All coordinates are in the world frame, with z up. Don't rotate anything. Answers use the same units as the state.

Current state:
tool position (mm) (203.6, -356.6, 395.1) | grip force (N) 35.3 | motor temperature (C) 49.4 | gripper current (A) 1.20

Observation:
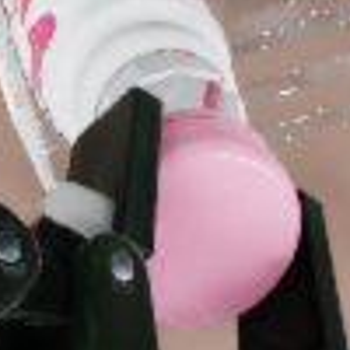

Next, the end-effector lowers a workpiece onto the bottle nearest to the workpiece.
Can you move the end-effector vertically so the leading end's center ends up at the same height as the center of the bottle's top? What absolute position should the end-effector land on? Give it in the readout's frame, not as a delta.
(203.6, -356.6, 377.3)
